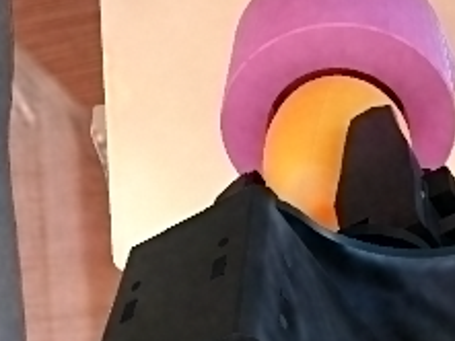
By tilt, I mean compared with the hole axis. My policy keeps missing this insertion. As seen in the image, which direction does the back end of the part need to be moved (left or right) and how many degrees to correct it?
Right, 8 degrees
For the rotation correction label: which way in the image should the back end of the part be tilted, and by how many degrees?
Right, 8°
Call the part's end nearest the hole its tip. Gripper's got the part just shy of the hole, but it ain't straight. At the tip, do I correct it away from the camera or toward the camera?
Toward
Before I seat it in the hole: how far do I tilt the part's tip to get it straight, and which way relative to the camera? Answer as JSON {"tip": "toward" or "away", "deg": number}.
{"tip": "toward", "deg": 18}
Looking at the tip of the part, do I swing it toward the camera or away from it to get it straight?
Toward
